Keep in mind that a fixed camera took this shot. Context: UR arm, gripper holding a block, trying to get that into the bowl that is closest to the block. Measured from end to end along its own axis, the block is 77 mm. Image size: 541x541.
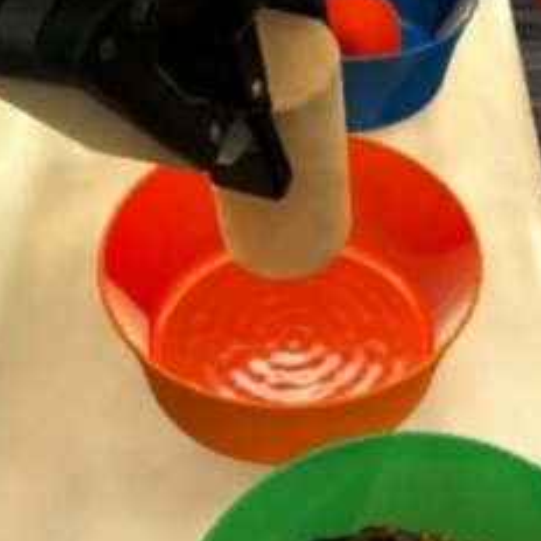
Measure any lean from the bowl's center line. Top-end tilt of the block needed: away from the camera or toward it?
The top end needs tilting 11° away from the camera.
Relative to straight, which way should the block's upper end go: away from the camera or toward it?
Its upper end should go away from the camera.
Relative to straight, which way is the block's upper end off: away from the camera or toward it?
Its upper end is off toward the camera.
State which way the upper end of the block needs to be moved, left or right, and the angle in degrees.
Right, 6 degrees
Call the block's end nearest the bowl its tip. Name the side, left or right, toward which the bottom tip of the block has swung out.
right
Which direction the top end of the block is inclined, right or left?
It is inclined to the left.
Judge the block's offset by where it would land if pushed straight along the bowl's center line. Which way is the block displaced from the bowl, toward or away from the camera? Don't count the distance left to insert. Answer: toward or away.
toward
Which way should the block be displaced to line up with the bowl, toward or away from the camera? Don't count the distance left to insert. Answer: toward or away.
away
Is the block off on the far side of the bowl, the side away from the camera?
No
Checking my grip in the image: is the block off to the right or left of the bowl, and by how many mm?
Left, 3.2 mm
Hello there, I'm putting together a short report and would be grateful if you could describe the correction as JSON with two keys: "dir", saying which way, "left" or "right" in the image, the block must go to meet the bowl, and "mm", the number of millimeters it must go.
{"dir": "right", "mm": 3.2}
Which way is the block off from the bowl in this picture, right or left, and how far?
Left, 3.2 mm
